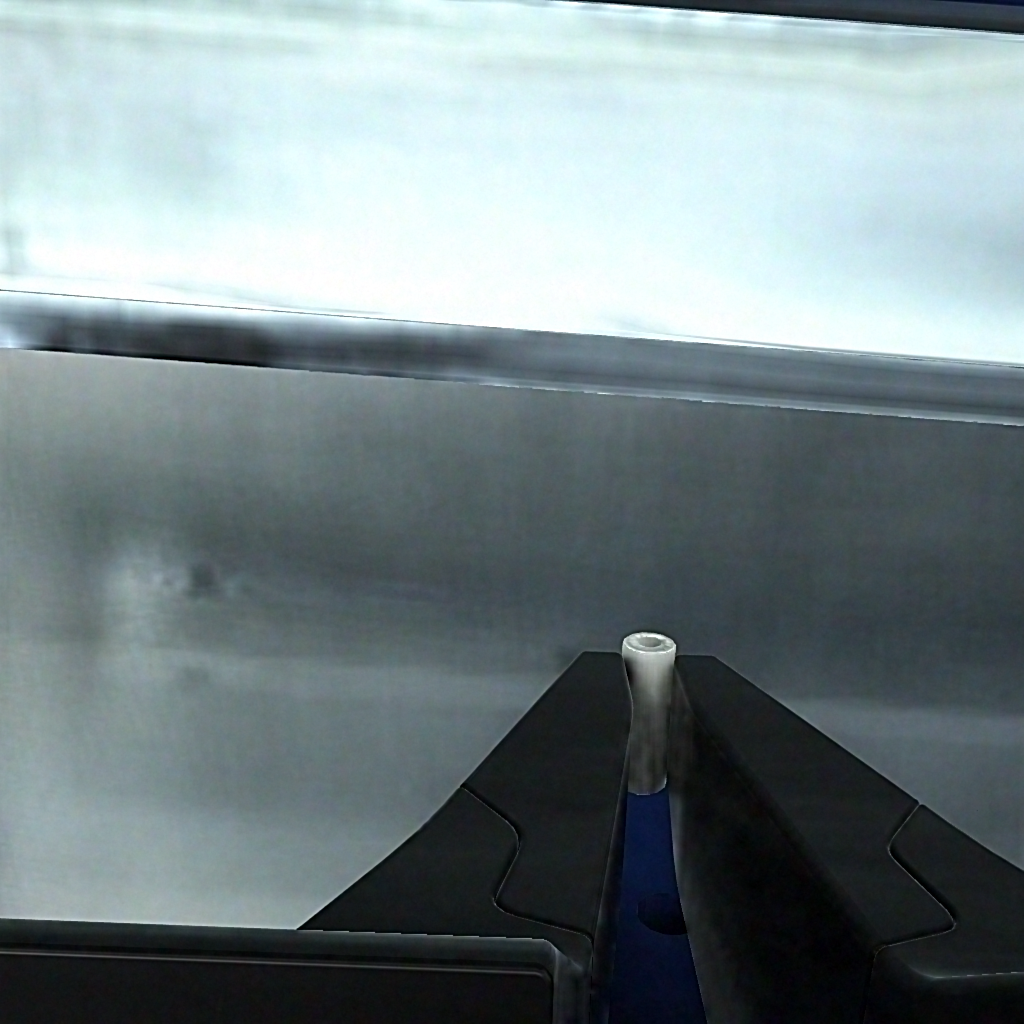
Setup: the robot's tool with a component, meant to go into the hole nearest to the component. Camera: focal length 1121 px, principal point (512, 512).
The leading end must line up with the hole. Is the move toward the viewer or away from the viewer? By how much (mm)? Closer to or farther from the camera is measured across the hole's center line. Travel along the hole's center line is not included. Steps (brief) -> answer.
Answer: Leading end at (640, 782), hole at (668, 913)
Gap along the axis ≈ 16.6 mm
Pushed straight in, it lands at (632, 924)
Its miss has a component of 15.6 px toward the viewer
Scale that way ≈ 6.15 px/mm
Offset = 15.6 / 6.15 = 2.5 mm
Answer: Away, 2.5 mm
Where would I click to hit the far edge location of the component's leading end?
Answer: (641, 768)
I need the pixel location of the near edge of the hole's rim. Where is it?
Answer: (668, 934)
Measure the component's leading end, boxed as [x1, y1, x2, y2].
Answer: [615, 768, 665, 795]
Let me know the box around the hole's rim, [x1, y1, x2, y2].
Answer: [636, 893, 701, 934]
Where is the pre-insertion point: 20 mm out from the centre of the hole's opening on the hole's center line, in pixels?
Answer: (680, 742)
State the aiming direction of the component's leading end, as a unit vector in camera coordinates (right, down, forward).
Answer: [-0.02, 0.95, 0.31]
